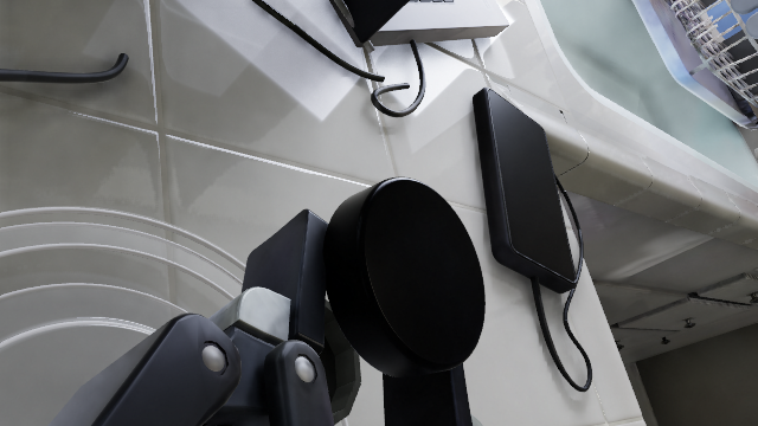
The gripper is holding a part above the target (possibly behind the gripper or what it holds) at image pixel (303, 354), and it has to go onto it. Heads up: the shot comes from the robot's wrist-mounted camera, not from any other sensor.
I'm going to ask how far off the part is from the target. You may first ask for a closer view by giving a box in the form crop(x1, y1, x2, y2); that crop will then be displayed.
crop(150, 56, 520, 426)
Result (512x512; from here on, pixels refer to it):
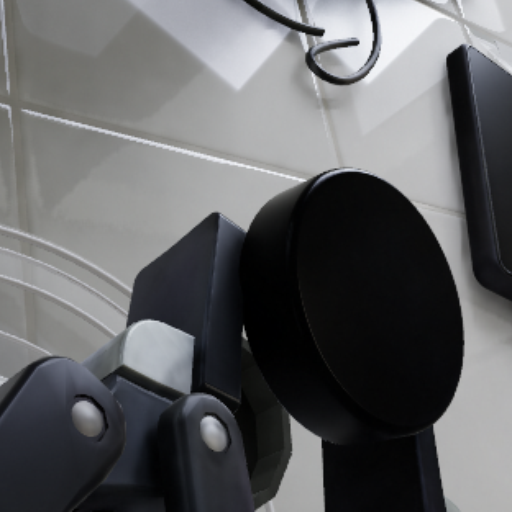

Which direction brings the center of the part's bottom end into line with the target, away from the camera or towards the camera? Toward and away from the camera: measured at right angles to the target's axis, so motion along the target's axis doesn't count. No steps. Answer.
towards

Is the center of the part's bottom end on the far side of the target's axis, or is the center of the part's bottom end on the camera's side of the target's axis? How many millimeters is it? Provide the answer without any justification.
8.4 mm to the far side

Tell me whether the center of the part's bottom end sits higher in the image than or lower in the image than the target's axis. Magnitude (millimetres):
5.6 mm higher

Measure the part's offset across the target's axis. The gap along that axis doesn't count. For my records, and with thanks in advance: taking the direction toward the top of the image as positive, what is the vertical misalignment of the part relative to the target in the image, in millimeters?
+5.6 mm

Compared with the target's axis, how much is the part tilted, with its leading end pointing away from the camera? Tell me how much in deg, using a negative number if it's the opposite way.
-1

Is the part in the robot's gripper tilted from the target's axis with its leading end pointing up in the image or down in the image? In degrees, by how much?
8° up

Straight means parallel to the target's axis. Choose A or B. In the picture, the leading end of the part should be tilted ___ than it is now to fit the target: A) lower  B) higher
A
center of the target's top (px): [211, 413]
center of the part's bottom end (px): [334, 312]
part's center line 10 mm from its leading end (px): [379, 297]
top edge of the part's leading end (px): [286, 190]
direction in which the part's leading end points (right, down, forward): [-0.73, 0.31, 0.61]
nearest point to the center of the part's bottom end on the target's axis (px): [321, 357]
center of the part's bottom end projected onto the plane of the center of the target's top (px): [228, 370]
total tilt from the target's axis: 8°
